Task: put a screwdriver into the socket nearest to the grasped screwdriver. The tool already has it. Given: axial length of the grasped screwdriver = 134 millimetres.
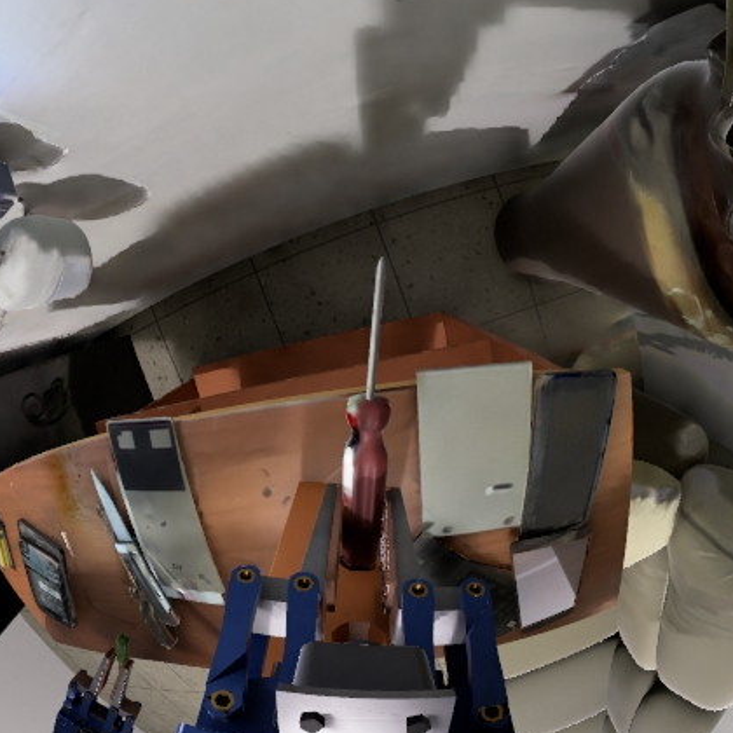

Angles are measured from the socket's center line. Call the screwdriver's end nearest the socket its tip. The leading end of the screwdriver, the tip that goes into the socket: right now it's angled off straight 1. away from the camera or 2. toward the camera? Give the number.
1
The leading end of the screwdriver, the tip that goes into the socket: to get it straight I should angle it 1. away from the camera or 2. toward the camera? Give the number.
2
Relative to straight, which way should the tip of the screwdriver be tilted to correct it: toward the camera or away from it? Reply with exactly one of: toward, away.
toward
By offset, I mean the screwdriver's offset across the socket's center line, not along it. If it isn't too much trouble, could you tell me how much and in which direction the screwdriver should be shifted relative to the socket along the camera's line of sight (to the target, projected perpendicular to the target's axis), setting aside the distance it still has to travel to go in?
4 mm away from the camera
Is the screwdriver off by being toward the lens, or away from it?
Toward the lens, 4 mm.
